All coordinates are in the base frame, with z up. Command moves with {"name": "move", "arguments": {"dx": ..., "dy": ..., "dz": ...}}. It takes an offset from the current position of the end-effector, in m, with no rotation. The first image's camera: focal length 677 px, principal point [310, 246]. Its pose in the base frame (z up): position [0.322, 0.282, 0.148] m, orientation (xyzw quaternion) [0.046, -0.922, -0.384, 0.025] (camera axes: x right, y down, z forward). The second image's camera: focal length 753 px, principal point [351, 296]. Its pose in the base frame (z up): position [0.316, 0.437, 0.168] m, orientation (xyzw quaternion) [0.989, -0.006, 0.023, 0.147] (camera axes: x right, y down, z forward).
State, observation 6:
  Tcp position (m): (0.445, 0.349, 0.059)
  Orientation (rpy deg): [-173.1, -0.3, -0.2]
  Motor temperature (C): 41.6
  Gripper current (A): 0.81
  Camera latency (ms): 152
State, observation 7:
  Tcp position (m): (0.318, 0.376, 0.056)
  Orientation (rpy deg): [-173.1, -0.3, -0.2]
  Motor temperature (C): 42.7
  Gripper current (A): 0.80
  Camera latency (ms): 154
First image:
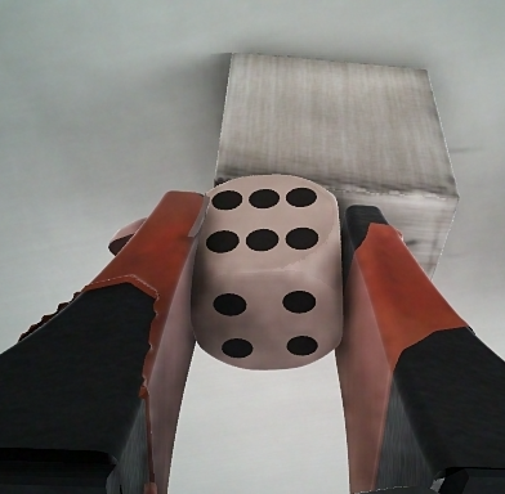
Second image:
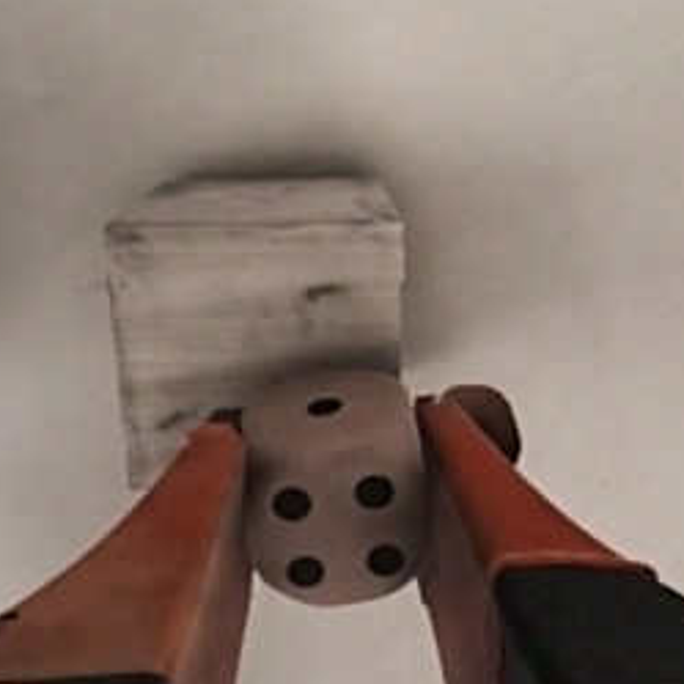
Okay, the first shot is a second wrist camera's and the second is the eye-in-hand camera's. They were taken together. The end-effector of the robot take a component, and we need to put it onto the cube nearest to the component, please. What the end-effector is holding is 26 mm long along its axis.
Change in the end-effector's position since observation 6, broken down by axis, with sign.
(-0.127, 0.027, -0.003)
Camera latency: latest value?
154 ms
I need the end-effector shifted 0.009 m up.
{"name": "move", "arguments": {"dx": 0.000, "dy": 0.000, "dz": 0.009}}
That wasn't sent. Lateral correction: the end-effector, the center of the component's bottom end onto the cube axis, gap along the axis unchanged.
{"name": "move", "arguments": {"dx": -0.013, "dy": 0.014, "dz": 0.000}}
